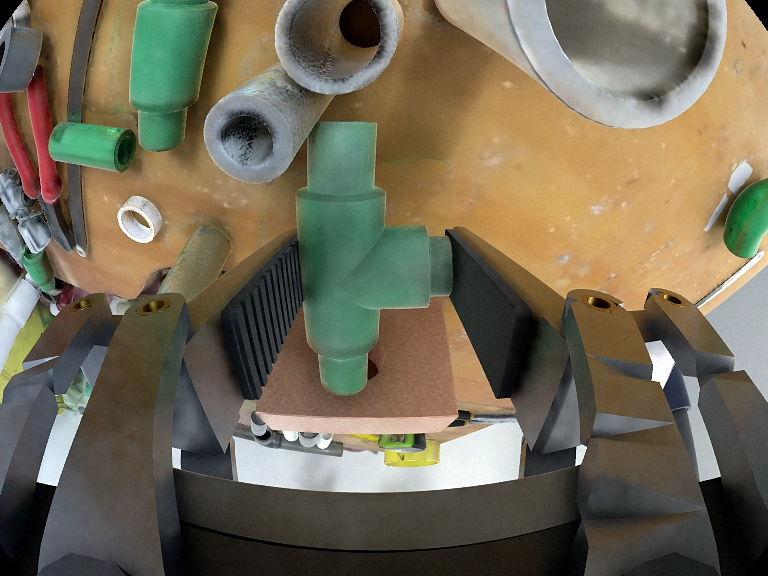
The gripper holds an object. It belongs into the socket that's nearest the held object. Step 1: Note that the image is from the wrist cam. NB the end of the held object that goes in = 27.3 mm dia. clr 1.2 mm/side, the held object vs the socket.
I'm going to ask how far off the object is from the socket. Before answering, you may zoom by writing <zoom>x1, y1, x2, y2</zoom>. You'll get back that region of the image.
<zoom>100, 90, 470, 460</zoom>
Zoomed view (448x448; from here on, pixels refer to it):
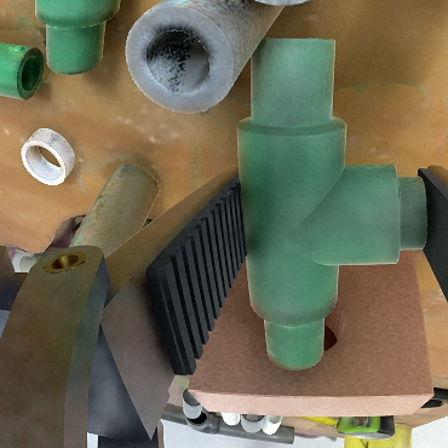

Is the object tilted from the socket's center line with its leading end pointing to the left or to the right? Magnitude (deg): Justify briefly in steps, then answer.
Leading end at (295, 350)
50 mm back along its center line: (290, 225)
If it were straight, that would be at (292, 274)
The difference has a component of 3.4 px to the left
At about 3.84 px/mm, that's 3.4 / 3.84 = 0.9 mm
Its tail end leans asin(0.9 / 50) = 1° that way, so its leading end points to the right
So: Right, 1°

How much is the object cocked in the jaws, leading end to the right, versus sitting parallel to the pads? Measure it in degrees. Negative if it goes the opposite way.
-2

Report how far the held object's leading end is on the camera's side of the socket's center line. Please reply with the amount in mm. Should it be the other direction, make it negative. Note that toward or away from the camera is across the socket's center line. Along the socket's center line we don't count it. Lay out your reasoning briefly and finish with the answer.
Leading end at (295, 350), socket at (306, 319)
Gap along the axis ≈ 5.6 mm
Pushed straight in, it lands at (295, 355)
Its miss has a component of 36.3 px nearer to the camera
Scale that way ≈ 2.42 px/mm
Offset = 36.3 / 2.42 = 15.0 mm
So: 15.0

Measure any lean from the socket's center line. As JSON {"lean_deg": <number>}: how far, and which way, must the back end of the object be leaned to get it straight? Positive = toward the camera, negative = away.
{"lean_deg": 22}

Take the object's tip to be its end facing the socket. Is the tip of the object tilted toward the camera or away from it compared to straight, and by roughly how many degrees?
Toward the camera, 22°

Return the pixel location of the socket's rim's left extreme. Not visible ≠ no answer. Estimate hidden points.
(267, 319)

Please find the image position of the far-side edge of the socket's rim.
(305, 286)

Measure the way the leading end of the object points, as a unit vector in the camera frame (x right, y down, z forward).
[-0.04, 0.86, 0.50]

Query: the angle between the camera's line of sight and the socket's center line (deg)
26°

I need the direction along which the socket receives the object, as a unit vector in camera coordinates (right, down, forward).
[-0.09, 0.61, 0.78]
